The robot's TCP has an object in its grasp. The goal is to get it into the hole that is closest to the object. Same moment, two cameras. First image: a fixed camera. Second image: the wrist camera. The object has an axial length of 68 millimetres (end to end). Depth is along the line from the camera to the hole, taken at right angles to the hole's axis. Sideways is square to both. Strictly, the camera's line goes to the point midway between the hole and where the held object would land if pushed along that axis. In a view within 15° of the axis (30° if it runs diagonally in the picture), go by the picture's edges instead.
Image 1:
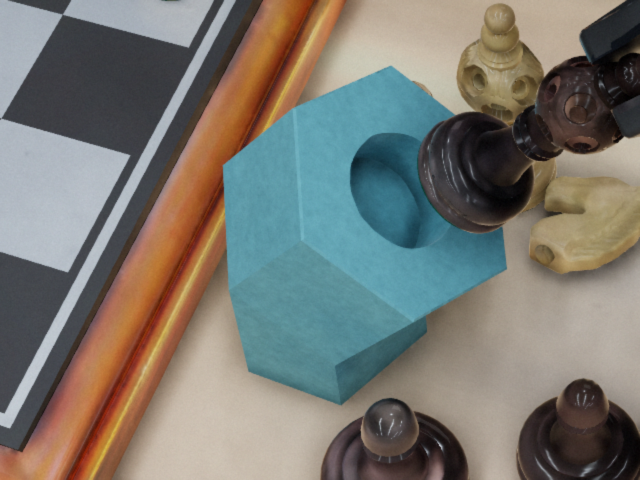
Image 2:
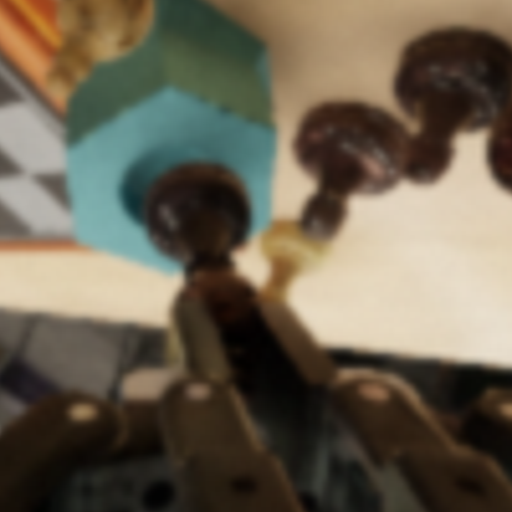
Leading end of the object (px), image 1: (465, 177)
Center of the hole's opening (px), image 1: (403, 189)
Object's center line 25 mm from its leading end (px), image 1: (532, 136)
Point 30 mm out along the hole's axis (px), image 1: (475, 141)
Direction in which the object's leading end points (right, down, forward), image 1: [-0.52, 0.33, 0.79]
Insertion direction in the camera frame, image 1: [-0.49, 0.33, 0.80]
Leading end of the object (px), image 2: (194, 205)
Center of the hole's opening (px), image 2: (170, 191)
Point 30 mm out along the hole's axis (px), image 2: (180, 259)
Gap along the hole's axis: 15.2 mm
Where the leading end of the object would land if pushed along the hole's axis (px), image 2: (189, 173)
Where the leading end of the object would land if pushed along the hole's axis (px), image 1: (429, 200)
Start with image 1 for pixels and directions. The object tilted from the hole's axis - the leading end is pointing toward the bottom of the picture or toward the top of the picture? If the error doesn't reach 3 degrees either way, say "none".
none
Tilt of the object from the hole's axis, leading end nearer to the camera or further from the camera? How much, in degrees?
1 degree nearer
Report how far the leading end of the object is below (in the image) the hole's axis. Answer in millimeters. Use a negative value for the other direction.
5.7
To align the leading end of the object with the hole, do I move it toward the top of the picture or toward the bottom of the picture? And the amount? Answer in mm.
5.7 mm up
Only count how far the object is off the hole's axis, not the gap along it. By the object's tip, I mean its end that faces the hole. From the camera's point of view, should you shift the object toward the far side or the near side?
The near side
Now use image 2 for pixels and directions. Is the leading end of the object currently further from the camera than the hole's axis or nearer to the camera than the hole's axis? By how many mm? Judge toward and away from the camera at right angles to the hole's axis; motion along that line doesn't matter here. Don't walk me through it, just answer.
4.8 mm nearer
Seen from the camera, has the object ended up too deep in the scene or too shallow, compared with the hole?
Too shallow
